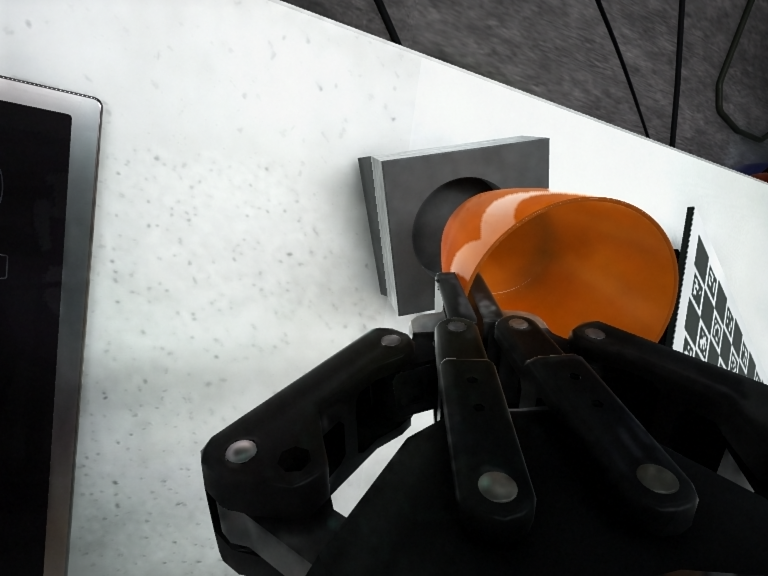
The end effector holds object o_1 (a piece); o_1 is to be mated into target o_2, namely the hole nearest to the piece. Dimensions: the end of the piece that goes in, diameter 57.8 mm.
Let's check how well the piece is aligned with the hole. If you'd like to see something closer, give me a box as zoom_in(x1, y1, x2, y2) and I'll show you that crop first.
zoom_in(370, 70, 680, 380)
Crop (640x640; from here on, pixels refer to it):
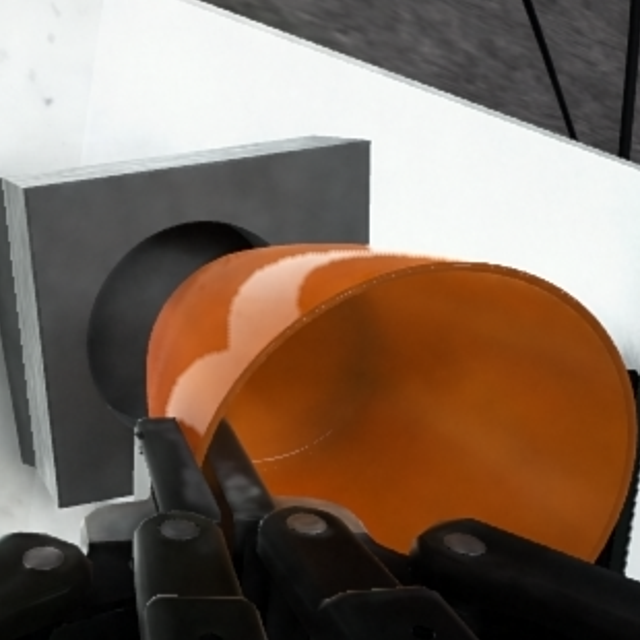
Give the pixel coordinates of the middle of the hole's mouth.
(196, 336)
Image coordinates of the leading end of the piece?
(247, 352)
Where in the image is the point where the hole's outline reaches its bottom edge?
(190, 443)
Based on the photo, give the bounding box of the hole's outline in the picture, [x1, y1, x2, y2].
[87, 221, 303, 442]
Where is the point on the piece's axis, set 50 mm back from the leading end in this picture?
(338, 431)
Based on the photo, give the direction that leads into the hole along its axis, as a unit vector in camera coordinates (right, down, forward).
[-0.19, -0.33, 0.93]
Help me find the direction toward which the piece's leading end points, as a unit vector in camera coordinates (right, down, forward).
[-0.15, -0.39, 0.91]
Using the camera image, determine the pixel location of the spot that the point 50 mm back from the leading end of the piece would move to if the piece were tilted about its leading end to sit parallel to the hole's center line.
(350, 415)
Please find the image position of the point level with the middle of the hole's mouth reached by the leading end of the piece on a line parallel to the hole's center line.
(207, 327)
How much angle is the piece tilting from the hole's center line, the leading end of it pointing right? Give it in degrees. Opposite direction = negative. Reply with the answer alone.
2
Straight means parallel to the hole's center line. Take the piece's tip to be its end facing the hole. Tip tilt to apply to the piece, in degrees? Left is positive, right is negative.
+2°
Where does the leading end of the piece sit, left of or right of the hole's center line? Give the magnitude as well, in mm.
right, 3 mm
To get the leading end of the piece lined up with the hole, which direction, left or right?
left
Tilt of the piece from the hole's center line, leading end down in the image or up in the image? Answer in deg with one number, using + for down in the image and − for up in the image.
-4
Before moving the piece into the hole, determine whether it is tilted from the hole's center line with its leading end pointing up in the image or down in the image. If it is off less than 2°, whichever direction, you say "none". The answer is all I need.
up
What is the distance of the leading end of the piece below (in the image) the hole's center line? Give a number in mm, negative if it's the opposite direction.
-2
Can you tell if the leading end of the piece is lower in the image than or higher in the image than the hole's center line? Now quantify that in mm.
higher, 2 mm
